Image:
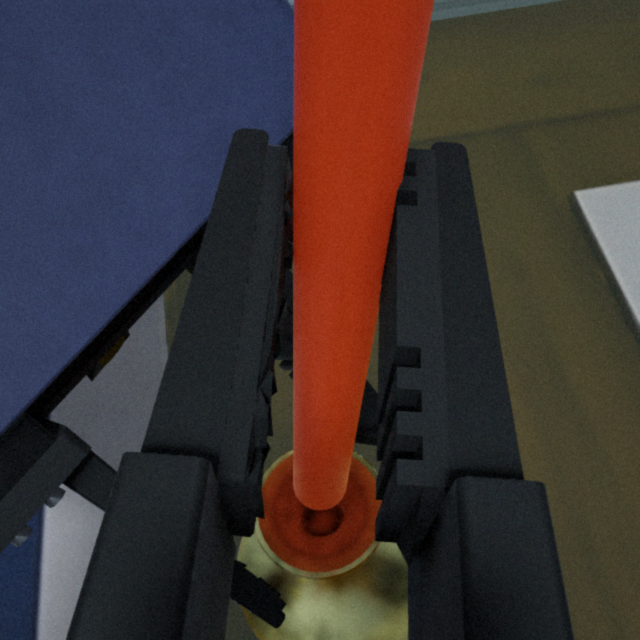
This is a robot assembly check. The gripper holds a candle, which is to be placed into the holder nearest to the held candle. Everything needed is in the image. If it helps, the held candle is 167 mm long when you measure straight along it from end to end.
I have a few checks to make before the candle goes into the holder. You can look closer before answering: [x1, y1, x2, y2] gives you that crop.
[150, 320, 470, 640]
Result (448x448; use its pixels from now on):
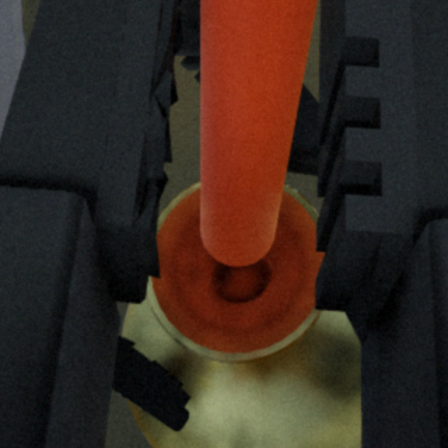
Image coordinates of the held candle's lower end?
(237,231)
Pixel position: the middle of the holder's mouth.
(237,261)
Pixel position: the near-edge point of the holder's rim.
(255,347)
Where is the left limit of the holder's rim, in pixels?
(154,280)
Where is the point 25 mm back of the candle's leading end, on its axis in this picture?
(243,167)
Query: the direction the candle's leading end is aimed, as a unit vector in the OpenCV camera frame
[-0.03, 0.55, 0.83]
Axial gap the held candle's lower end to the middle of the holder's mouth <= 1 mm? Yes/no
No
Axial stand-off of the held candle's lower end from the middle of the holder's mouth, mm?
26.9 mm
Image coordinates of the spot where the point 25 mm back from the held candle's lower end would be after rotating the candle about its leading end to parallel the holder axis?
(225,171)
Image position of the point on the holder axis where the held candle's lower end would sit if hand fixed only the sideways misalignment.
(226,211)
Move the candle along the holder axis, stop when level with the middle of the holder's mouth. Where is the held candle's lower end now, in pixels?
(247,279)
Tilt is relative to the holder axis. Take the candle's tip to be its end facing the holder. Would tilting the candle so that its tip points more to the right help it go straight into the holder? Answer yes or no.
yes
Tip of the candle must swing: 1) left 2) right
2
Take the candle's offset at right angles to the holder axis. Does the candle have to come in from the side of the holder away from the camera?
No
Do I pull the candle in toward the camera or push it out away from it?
Push it out away from the camera, 3.7 mm.
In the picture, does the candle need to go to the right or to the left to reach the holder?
It needs to go to the left.
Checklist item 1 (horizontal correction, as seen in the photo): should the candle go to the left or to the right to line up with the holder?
Left
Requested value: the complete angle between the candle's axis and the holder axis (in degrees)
6
